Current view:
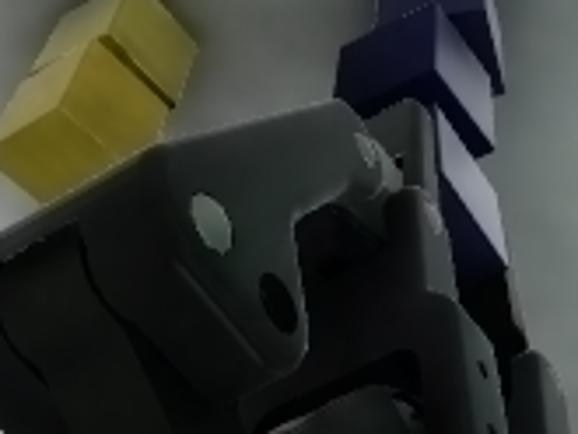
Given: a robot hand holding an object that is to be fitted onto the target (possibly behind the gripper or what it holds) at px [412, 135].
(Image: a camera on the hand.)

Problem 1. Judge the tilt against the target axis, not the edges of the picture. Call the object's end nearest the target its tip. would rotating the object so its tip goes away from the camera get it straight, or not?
no
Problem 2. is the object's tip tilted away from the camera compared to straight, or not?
yes
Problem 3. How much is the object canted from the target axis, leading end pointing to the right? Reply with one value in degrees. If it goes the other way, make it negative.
-2.3
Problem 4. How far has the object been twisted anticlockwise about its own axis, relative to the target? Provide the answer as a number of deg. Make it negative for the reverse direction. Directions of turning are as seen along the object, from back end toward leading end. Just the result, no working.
-0.9
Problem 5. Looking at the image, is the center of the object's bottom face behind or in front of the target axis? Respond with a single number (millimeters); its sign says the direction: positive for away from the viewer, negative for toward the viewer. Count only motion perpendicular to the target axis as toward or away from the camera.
4.7
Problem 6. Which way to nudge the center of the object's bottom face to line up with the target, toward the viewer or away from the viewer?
toward
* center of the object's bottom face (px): [412, 176]
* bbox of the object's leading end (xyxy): [325, 100, 497, 246]
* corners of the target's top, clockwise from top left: [326, 118], [434, 68], [497, 152], [393, 196]
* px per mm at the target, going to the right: 4.8
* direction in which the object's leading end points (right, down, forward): [0.00, -0.44, 0.90]
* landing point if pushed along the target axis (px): [413, 152]
